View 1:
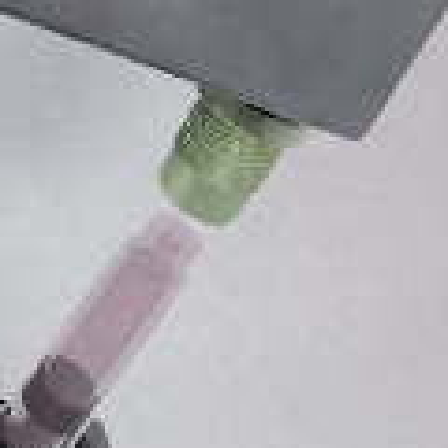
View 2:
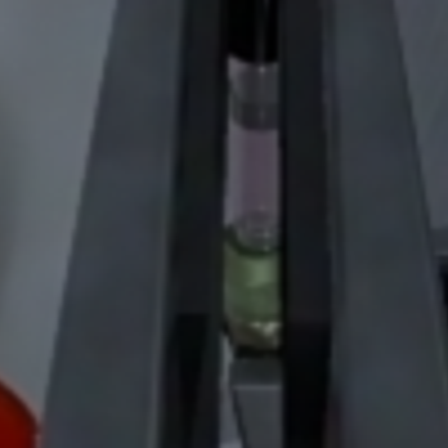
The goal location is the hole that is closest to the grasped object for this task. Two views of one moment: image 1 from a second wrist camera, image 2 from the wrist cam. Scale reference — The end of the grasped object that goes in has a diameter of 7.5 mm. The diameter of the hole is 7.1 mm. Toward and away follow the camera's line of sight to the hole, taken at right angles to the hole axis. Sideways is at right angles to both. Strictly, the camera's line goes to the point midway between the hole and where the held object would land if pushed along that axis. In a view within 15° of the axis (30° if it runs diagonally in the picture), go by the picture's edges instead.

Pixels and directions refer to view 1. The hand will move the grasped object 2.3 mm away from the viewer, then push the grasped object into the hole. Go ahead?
Not yet. Tilt the grasped object's tail end 3.9° to the right and 3.5° away from the viewer, pivoting on its leading end. Then make that move, and guide it straight in.
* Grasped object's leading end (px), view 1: (177, 232)
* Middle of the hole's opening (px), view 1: (195, 197)
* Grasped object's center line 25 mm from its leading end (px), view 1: (41, 420)
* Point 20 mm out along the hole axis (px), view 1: (100, 352)
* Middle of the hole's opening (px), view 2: (255, 234)
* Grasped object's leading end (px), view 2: (260, 232)
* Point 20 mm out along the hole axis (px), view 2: (238, 111)
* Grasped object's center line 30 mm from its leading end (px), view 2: (260, 36)
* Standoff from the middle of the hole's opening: 2.8 mm
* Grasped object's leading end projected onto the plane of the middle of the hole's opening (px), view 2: (263, 248)
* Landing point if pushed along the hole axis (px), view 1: (192, 208)

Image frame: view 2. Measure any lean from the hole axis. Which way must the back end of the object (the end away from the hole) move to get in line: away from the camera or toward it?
Away from the camera

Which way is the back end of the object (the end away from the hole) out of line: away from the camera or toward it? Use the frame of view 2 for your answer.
Toward it

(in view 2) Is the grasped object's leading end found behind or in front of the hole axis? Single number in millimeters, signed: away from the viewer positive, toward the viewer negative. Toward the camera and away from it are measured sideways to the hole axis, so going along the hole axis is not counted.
-2.3

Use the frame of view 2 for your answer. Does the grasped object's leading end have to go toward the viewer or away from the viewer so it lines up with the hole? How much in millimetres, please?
Away, 2.3 mm
